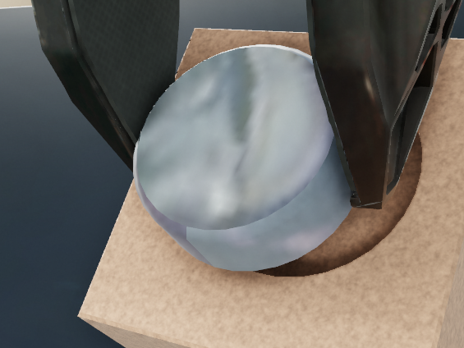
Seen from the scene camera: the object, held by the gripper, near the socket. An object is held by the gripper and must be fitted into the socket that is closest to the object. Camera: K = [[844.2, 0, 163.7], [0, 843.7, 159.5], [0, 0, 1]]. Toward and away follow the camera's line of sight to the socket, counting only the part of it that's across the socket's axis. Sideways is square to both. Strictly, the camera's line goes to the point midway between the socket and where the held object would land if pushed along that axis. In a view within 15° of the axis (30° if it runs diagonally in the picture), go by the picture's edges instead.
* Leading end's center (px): (260, 173)
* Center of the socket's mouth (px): (301, 166)
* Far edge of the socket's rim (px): (248, 93)
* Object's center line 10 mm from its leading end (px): (239, 144)
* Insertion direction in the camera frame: [0.43, 0.47, 0.77]
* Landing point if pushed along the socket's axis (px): (266, 182)
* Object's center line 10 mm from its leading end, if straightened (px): (239, 144)
